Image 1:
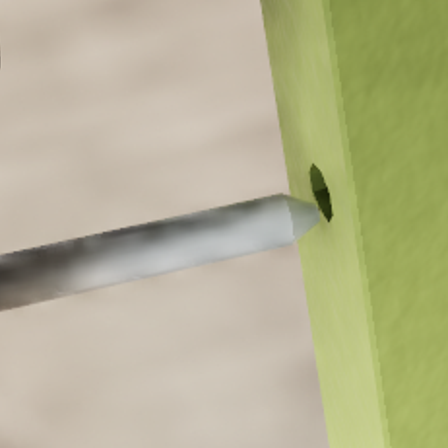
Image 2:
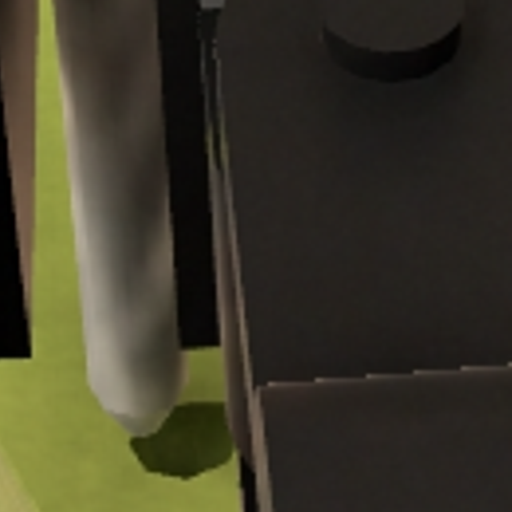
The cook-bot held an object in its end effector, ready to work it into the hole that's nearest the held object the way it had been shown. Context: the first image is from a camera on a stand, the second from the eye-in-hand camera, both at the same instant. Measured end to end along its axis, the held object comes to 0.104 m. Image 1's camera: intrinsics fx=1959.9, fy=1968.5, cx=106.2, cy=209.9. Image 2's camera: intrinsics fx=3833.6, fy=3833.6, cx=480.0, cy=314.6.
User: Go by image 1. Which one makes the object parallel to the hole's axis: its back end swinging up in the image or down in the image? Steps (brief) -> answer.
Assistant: Leading end at (316, 212)
30 mm back along its center line: (19, 279)
If it were straight, that would be at (26, 299)
The difference has a component of 21.0 px up in the image
At about 10.41 px/mm, that's 21.0 / 10.41 = 2.0 mm
Its back end leans asin(2.0 / 30) = 4° that way, so its leading end points down in the image
So: down

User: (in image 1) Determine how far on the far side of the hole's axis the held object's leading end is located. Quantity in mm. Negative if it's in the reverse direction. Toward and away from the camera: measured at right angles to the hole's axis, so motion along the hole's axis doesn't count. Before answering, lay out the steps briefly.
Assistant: Image 1: leading end at (316, 212), hole at (320, 193)
Image 2: leading end at (142, 423), hole at (186, 437)
Let g be the gap along the axis, d the offset away from image 1's camera, and s the offset downward in image 1
s ≈ 1.7 mm
In image 1 it looks 0.9 mm out along the axis: 0.96 g + 0.26 d = 0.9
In image 2 it looks -2.1 mm across the axis (right is positive): 0.72 d - 0.7 s = -2.1
Solving: g = 1.3 mm, d = -1.3 mm
So: -1.3

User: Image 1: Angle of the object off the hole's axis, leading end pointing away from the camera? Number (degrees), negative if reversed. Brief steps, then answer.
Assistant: Leading end at (316, 212)
30 mm back along its center line: (19, 279)
If it were straight, that would be at (26, 299)
The difference has a component of 1.8 px farther from the camera
At about 1.1 px/mm, that's 1.8 / 1.1 = 1.6 mm
Its back end leans asin(1.6 / 30) = 3° that way, so its leading end points closer to the camera
So: -3

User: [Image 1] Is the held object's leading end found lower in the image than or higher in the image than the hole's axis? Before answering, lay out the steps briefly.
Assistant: Leading end at (316, 212), hole at (320, 193)
Gap along the axis ≈ 1.3 mm
Pushed straight in, it lands at (329, 208)
Its miss has a component of 17.5 px down in the image
Scale that way ≈ 10.16 px/mm
Offset = 17.5 / 10.16 = 1.7 mm
So: lower
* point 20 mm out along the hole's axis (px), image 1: (130, 249)
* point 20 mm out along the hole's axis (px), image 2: (132, 158)
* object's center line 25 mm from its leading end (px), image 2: (114, 62)
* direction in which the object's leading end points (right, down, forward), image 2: [-0.01, 0.72, 0.70]
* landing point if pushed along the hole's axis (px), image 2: (145, 440)
